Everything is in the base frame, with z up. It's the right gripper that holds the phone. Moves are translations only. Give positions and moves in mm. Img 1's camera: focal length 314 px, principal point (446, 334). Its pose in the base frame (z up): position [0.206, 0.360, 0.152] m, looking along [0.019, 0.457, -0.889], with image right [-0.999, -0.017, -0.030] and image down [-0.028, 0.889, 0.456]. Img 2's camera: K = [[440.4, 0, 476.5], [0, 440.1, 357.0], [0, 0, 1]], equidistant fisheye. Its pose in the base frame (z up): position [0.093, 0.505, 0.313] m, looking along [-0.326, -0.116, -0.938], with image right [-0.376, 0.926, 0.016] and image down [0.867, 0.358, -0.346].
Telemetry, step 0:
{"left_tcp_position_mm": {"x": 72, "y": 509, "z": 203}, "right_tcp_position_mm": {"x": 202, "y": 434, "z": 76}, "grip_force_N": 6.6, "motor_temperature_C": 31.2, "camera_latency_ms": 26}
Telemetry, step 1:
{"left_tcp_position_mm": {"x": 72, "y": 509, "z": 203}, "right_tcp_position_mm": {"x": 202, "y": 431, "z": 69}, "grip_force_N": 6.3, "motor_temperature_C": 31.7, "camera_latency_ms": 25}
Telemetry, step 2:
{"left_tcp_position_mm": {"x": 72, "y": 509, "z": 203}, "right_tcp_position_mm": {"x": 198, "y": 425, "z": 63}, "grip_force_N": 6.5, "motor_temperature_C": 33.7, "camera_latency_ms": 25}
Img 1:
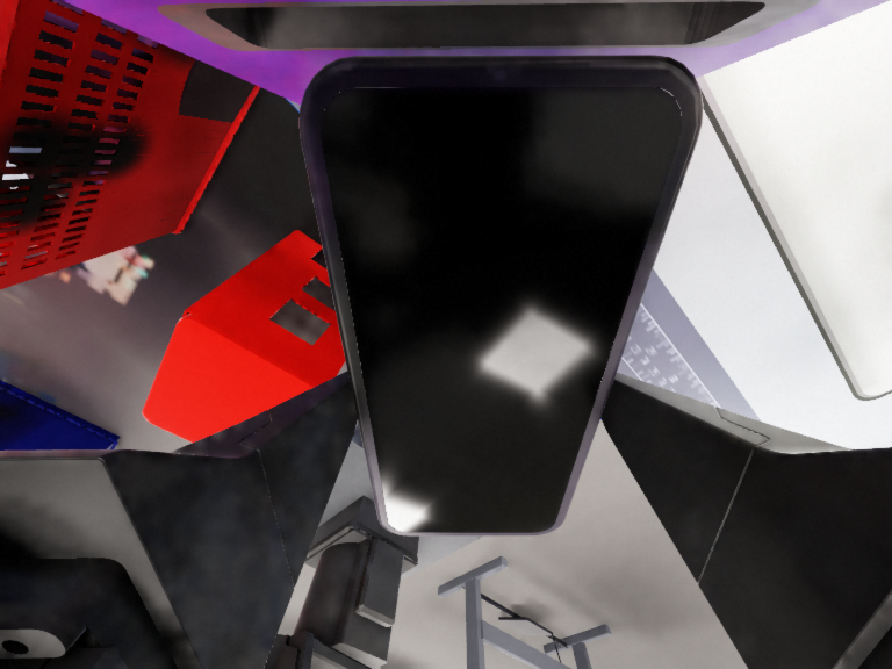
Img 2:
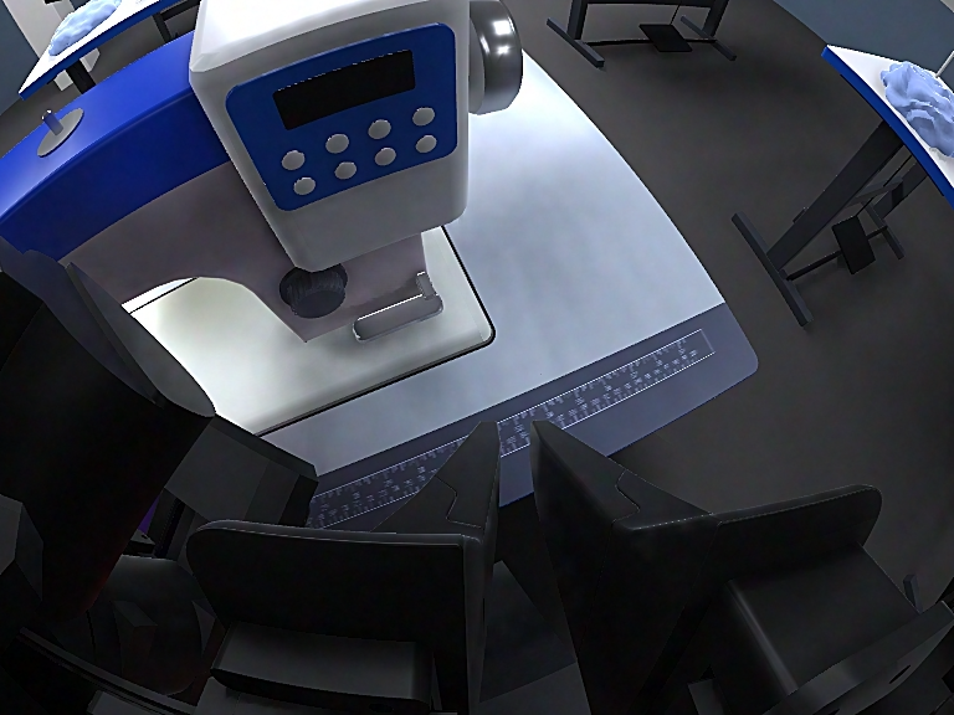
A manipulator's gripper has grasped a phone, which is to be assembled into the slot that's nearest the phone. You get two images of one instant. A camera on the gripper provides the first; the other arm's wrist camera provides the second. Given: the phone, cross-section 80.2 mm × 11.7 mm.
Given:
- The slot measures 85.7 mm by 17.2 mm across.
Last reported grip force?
6.5 N
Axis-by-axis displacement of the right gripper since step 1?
{"x": -4, "y": -6, "z": -6}
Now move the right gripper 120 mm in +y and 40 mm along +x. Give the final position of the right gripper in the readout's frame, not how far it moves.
{"x": 238, "y": 545, "z": 63}
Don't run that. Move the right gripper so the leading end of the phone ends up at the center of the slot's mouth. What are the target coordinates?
{"x": 203, "y": 422, "z": 69}
